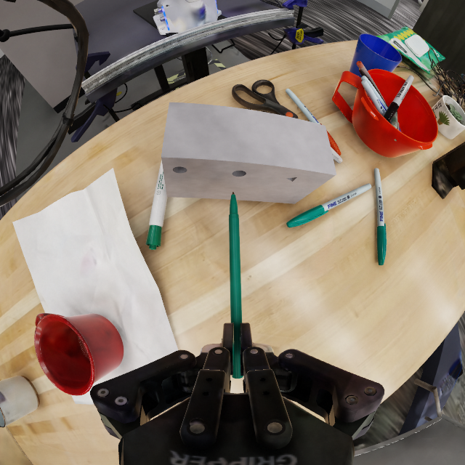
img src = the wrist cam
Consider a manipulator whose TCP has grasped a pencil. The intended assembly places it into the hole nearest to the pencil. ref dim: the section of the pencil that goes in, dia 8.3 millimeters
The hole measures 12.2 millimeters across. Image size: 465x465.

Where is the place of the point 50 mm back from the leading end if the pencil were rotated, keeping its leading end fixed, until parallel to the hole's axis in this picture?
(234, 250)

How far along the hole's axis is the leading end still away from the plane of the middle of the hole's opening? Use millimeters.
17 mm

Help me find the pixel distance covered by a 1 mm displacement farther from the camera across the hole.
0.5

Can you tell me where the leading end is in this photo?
(233, 191)

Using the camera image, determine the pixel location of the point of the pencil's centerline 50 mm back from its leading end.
(234, 249)

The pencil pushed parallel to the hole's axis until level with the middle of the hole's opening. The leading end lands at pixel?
(232, 173)

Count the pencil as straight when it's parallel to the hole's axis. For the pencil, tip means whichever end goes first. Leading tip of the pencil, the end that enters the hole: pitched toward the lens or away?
Away

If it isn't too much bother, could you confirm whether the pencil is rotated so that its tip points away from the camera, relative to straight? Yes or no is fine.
Yes

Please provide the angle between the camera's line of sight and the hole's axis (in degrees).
64°

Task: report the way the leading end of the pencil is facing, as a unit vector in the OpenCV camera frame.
[-0.02, -0.95, 0.32]

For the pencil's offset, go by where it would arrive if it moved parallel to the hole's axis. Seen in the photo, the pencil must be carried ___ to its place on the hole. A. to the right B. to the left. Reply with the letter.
A

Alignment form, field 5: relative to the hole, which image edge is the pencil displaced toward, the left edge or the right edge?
Left edge

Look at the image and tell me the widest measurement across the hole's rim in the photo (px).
14 px

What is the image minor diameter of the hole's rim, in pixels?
6 px
